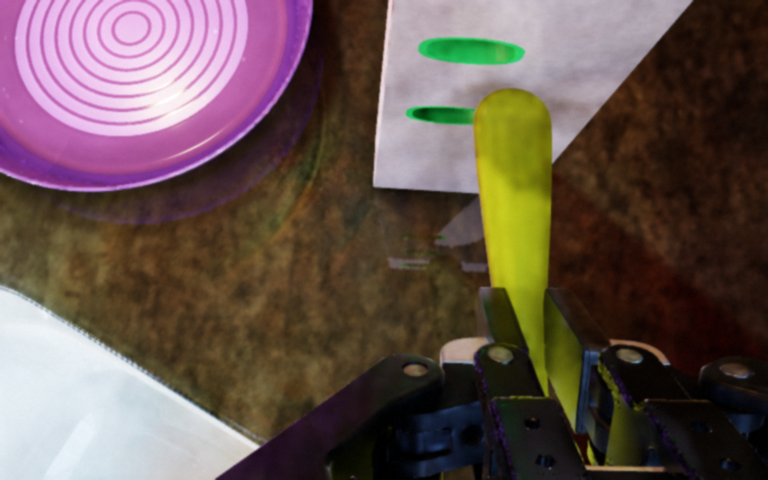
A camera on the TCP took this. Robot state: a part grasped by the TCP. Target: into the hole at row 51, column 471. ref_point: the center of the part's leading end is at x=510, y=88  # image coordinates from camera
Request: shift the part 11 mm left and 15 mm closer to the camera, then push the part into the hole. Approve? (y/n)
No. Tilt the part's back end 7 degrees closer to the camera, pivoting on its leading end. Then make that move, and guide it straight in.
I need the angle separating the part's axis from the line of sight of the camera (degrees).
69
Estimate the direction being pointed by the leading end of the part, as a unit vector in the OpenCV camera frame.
[-0.01, -0.99, 0.14]
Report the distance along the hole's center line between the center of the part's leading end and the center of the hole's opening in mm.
4 mm
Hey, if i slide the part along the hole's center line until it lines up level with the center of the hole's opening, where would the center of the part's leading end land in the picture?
x=510, y=76
